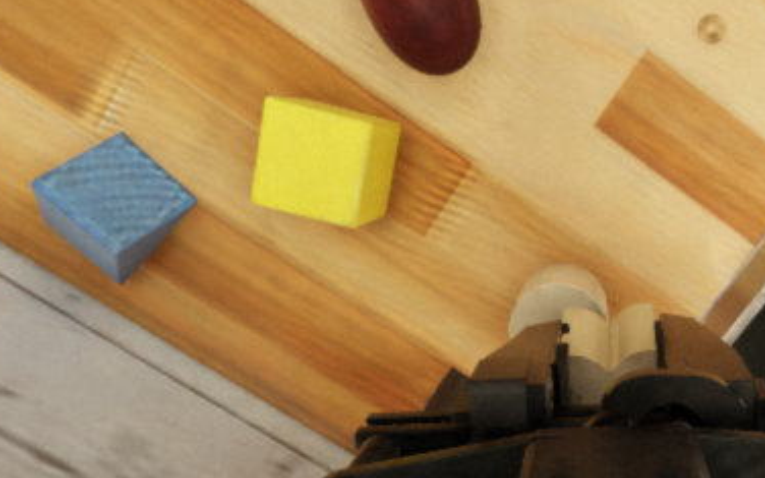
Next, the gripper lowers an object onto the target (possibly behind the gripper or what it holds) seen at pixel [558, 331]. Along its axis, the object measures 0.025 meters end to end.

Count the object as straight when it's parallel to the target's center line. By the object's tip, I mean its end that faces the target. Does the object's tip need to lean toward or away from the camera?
It needs to lean away from the camera.

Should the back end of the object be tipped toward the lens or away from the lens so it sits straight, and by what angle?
Toward the lens, 11°

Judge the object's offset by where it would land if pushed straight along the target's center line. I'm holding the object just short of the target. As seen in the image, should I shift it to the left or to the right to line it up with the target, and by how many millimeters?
To the left, 14.8 mm

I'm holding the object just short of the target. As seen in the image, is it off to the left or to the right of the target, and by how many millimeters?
To the right, 14.8 mm
